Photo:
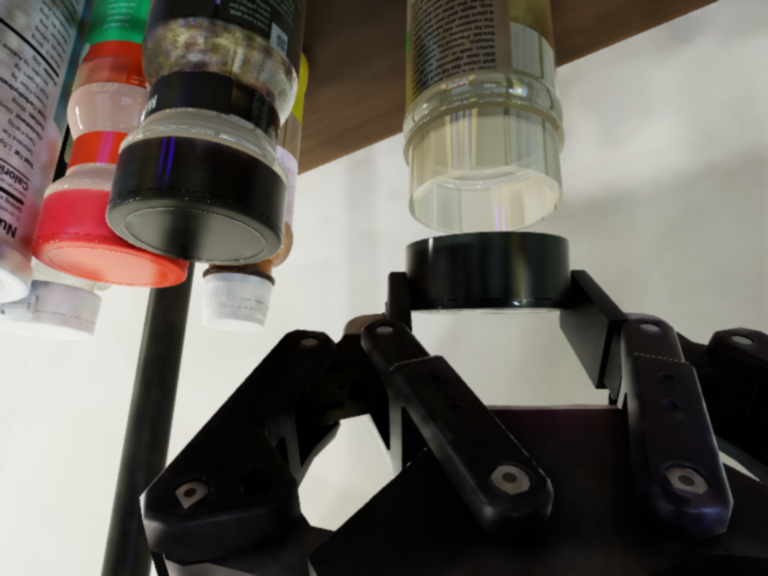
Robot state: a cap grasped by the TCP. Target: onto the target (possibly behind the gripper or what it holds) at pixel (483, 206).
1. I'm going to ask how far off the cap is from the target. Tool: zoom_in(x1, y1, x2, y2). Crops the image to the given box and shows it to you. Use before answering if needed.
zoom_in(400, 20, 710, 330)
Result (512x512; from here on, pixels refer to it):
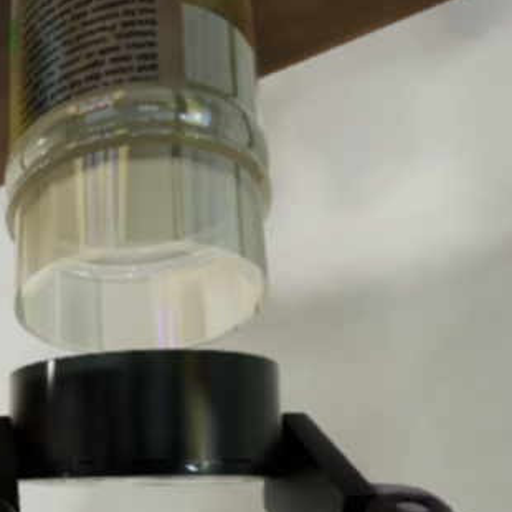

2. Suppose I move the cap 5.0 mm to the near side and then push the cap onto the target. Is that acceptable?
No. Tilt the cap's back end 13° to the near side, pivoting on its leading end. Then make that move, and guide it straight on.

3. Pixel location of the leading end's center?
(139, 374)

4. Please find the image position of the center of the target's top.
(138, 307)

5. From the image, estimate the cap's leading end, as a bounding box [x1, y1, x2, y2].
[7, 348, 278, 393]

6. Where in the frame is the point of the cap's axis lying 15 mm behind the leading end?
(140, 447)

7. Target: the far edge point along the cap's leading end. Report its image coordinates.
(140, 392)

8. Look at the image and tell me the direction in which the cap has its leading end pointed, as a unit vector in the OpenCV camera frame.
[-0.01, -1.00, 0.08]

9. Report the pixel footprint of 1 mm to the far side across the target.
2.2

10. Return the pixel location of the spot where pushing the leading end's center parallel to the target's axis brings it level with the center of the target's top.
(137, 318)

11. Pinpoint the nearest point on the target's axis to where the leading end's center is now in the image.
(140, 364)

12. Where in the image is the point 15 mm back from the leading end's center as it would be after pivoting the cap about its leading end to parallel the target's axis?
(141, 443)

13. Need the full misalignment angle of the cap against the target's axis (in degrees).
13°
